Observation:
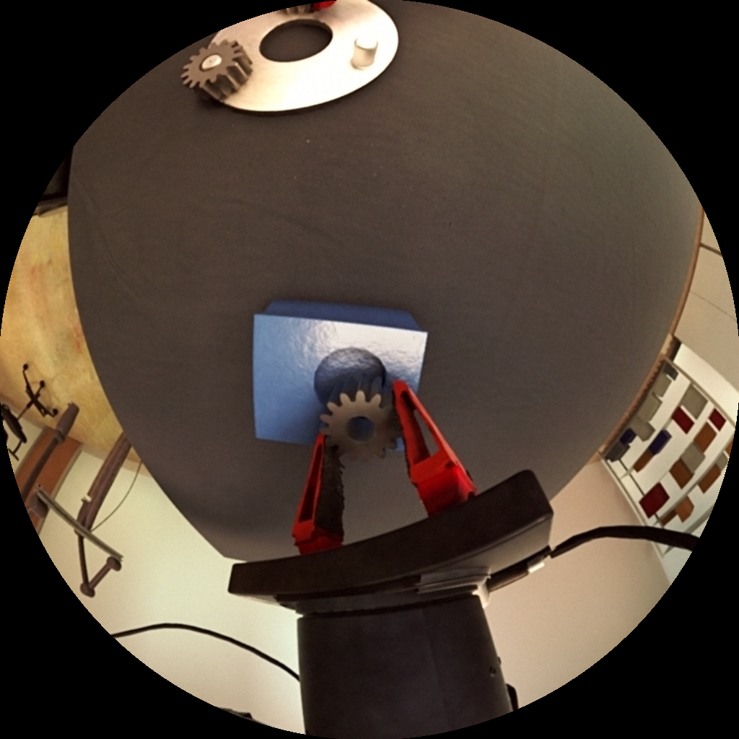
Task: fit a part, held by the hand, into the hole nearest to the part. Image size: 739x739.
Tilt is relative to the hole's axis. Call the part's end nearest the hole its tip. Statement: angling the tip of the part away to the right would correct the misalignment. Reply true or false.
false

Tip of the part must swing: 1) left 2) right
1

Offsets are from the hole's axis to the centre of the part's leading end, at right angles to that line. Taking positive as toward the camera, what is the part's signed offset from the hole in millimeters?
-12.9 mm

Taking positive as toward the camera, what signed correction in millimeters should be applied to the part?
+12.9 mm

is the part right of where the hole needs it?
yes

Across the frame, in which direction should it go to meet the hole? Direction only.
left

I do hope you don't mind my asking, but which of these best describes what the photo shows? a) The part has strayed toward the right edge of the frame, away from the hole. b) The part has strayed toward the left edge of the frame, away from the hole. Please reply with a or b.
a
